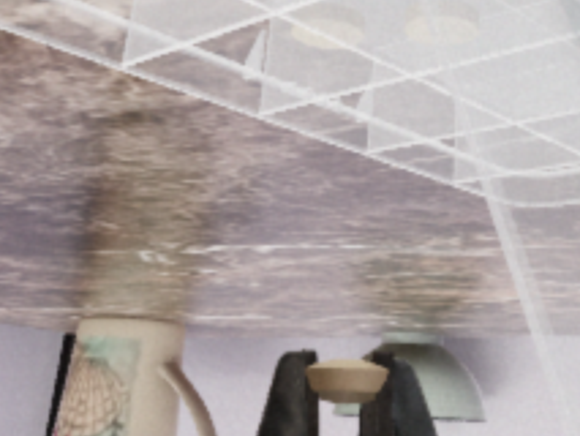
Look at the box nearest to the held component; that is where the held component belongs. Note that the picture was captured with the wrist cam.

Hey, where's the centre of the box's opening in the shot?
(386, 119)
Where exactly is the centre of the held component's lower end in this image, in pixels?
(347, 358)
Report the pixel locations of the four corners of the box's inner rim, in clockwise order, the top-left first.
(262, 115), (412, 77), (511, 123), (367, 152)
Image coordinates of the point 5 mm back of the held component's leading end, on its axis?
(345, 398)
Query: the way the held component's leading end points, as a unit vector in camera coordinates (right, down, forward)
[0.02, -0.92, 0.40]
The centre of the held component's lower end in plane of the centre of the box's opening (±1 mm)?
no
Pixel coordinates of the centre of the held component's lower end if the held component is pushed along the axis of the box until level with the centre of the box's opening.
(362, 113)
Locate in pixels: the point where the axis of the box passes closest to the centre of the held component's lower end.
(374, 360)
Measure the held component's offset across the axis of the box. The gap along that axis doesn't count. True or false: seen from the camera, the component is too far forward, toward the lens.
True
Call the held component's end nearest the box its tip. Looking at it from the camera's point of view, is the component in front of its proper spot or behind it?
front
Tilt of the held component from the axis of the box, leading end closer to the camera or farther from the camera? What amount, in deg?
0 degrees
